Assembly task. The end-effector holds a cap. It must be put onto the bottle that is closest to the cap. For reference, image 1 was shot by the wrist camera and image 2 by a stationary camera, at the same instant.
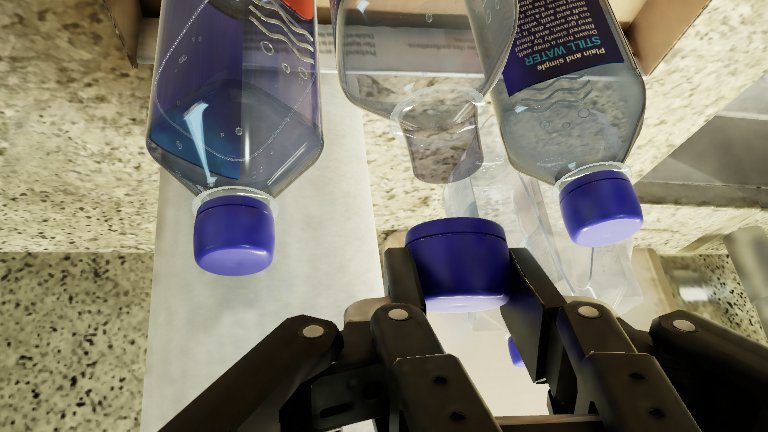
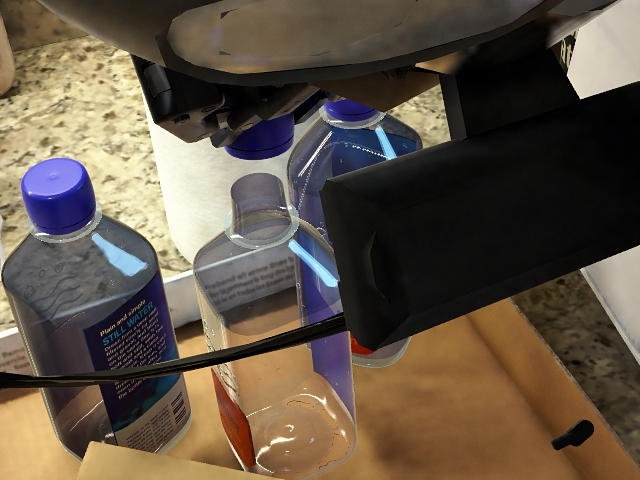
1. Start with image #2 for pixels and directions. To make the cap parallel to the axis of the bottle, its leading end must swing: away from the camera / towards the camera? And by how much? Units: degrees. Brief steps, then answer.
Leading end at [259, 144]
10 mm back along its center line: [256, 122]
If it were straight, that would be at [256, 124]
The difference has a component of 2.8 px away from the camera
At about 1.49 px/mm, that's 2.8 / 1.49 = 1.9 mm
Its back end leans asin(1.9 / 10) = 11° that way, so its leading end points towards the camera
So: 11 degrees away
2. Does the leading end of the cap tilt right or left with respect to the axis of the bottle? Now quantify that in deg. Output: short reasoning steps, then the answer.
Leading end at [259, 144]
10 mm back along its center line: [256, 122]
If it were straight, that would be at [256, 124]
The difference has a component of 0.5 px right
At about 2.46 px/mm, that's 0.5 / 2.46 = 0.2 mm
Its back end leans asin(0.2 / 10) = 1° that way, so its leading end points left
So: 1 degree left
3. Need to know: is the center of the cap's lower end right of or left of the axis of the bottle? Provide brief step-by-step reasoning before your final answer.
Leading end at [259, 144], bottle at [257, 189]
Gap along the axis ≈ 24.7 mm
Pushed straight on, it lands at [264, 189]
Its miss has a component of 7.6 px right
Scale that way ≈ 2.35 px/mm
Offset = 7.6 / 2.35 = 3.2 mm
So: Right
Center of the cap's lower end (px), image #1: [454, 232]
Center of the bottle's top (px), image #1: [448, 165]
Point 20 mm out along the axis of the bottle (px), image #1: [459, 220]
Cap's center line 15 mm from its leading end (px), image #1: [457, 281]
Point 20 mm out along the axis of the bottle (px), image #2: [252, 153]
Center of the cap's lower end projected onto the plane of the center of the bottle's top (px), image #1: [440, 162]
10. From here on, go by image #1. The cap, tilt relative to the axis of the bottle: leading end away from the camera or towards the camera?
Towards
